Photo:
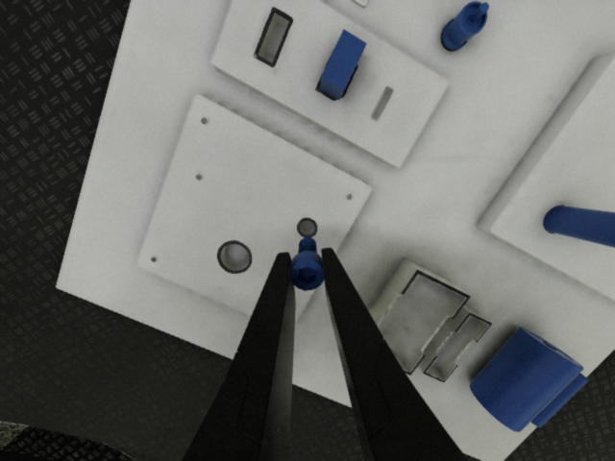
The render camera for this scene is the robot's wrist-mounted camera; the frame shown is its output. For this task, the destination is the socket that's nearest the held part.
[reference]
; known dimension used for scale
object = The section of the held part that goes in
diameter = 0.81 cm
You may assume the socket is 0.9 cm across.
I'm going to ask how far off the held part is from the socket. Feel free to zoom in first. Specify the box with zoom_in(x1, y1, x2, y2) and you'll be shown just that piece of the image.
zoom_in(250, 200, 350, 300)
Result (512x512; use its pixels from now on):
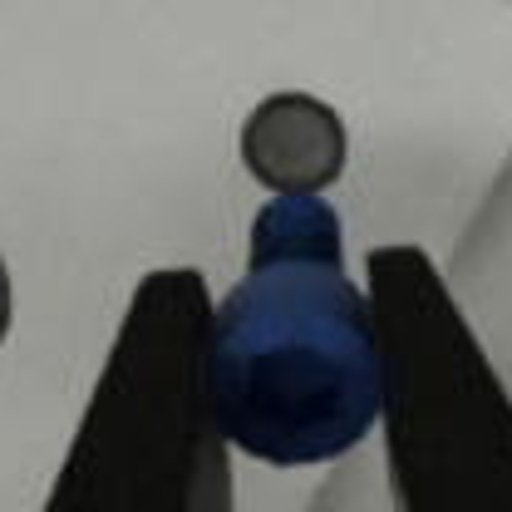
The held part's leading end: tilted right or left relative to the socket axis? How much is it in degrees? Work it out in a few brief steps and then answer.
Leading end at (296, 230)
20 mm back along its center line: (295, 334)
If it were straight, that would be at (296, 311)
The difference has a component of 1.3 px left
At about 13.22 px/mm, that's 1.3 / 13.22 = 0.1 mm
Its back end leans asin(0.1 / 20) = 0° that way
Answer: 0 deg
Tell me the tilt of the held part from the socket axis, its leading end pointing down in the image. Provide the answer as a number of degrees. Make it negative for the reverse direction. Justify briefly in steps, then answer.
Leading end at (296, 230)
20 mm back along its center line: (295, 334)
If it were straight, that would be at (296, 311)
The difference has a component of 23.7 px down in the image
At about 12.36 px/mm, that's 23.7 / 12.36 = 1.9 mm
Its back end leans asin(1.9 / 20) = 5° that way, so its leading end points up in the image
Answer: -5
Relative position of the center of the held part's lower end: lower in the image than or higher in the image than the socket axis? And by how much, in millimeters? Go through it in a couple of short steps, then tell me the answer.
Leading end at (296, 230), socket at (294, 144)
Gap along the axis ≈ 31.7 mm
Pushed straight in, it lands at (296, 148)
Its miss has a component of 3.6 px down in the image
Scale that way ≈ 8.21 px/mm
Offset = 3.6 / 8.21 = 0.4 mm
Answer: Lower, 0.4 mm
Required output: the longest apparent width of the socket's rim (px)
77 px
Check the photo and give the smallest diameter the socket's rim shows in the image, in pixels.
74 px
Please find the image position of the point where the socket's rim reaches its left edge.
(255, 144)
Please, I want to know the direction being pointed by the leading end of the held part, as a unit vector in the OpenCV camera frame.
[0.00, -0.34, 0.94]
